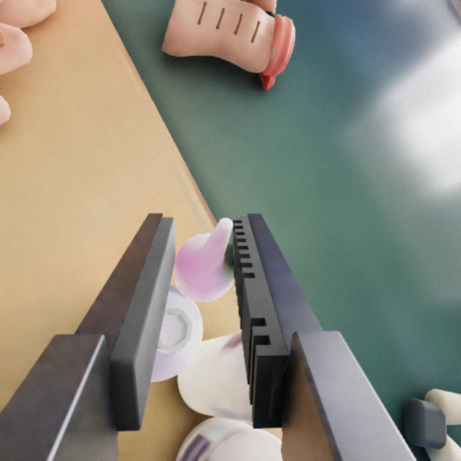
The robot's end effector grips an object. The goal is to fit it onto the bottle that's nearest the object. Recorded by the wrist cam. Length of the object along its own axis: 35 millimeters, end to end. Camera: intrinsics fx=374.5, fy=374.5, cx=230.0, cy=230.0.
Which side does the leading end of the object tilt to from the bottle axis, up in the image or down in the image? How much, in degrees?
down, 10 degrees
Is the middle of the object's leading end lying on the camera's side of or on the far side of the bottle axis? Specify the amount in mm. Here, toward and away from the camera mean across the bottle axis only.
far side, 8.8 mm
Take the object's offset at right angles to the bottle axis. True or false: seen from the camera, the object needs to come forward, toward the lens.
True
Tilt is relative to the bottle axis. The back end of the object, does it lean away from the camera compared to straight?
No
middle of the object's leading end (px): (202, 273)
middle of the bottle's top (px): (172, 329)
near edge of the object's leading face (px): (173, 282)
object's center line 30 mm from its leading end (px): (219, 232)
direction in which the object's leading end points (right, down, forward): [-0.18, 0.38, 0.91]
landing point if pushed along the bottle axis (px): (187, 280)
